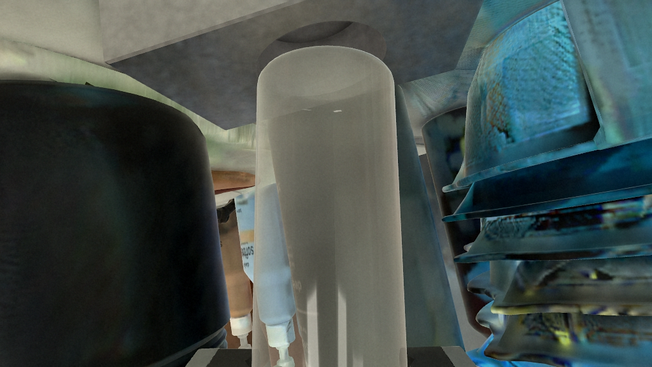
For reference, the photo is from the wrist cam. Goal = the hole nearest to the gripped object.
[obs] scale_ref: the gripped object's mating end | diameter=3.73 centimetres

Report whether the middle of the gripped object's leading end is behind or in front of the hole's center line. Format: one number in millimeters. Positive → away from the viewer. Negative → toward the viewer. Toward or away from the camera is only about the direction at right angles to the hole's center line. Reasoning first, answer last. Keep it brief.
Leading end at (325, 77), hole at (321, 65)
Gap along the axis ≈ 7.1 mm
Pushed straight in, it lands at (320, 55)
Its miss has a component of 10.6 px toward the viewer
Scale that way ≈ 1.83 px/mm
Offset = 10.6 / 1.83 = 5.8 mm
Answer: -5.8
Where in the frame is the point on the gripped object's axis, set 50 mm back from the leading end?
(328, 260)
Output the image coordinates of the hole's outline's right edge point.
(386, 51)
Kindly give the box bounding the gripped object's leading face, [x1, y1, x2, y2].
[261, 40, 389, 103]
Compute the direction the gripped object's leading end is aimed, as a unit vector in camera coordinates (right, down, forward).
[-0.02, -0.99, 0.15]
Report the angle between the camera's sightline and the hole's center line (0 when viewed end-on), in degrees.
61°
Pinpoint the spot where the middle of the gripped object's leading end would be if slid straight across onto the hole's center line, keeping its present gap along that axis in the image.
(325, 87)
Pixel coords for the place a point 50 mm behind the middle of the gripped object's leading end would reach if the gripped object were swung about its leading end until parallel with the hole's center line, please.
(361, 257)
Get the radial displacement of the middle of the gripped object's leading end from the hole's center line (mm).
5.8 mm
